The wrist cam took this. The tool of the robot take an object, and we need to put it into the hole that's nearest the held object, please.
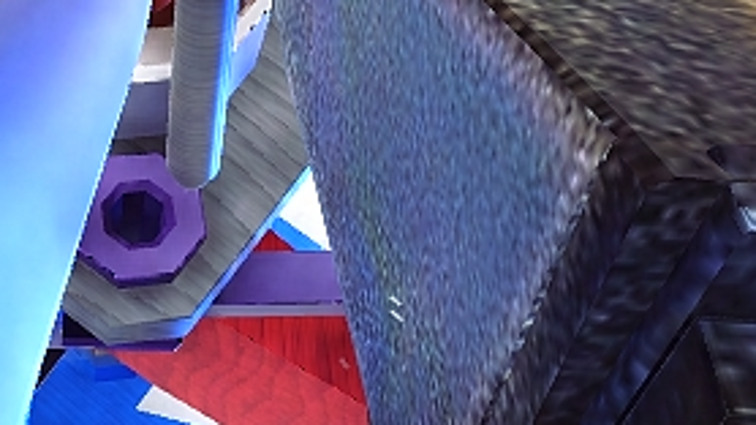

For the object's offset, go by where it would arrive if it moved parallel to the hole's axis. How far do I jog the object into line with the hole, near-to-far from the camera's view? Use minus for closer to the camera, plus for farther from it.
-3.8 mm

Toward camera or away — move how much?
3.8 mm toward the camera.

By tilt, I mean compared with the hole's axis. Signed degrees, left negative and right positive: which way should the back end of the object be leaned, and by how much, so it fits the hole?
+4°

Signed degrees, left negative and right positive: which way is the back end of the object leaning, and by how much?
-4°

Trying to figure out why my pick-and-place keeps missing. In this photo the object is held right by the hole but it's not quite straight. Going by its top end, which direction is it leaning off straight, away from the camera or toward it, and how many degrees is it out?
Away from the camera, 13°

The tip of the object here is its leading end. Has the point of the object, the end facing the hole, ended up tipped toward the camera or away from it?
Toward the camera

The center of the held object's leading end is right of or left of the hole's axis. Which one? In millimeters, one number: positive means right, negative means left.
+6.1

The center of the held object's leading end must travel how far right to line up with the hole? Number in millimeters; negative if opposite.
-6.1

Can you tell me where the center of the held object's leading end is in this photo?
(191, 178)

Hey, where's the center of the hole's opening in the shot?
(138, 214)

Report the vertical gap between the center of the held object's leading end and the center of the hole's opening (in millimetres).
6.9 mm

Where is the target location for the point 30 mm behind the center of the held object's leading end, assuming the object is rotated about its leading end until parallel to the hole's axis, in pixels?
(215, 75)

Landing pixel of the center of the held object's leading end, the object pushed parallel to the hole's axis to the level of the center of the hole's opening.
(186, 197)
